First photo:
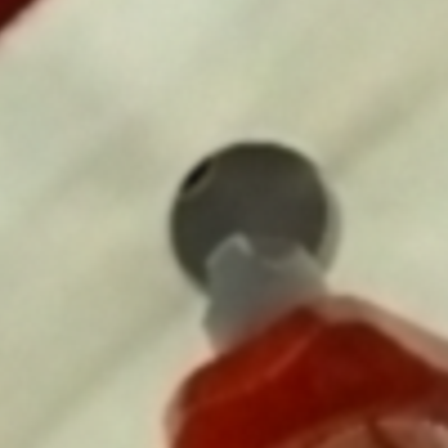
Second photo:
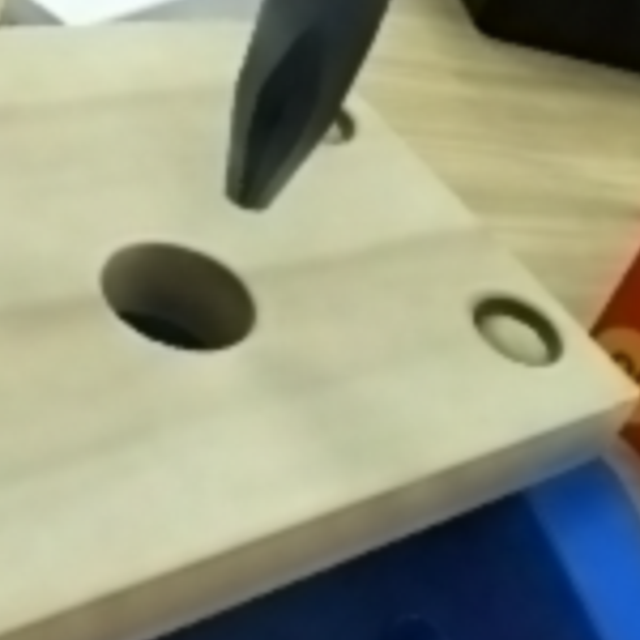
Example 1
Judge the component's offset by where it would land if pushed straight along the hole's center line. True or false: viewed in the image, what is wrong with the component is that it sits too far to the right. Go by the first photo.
False
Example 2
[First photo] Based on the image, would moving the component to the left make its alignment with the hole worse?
Yes
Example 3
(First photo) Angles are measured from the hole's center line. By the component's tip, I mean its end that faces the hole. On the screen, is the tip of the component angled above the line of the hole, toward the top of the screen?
Yes
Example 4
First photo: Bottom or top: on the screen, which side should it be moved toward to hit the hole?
top
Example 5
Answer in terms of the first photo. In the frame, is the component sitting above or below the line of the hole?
Below
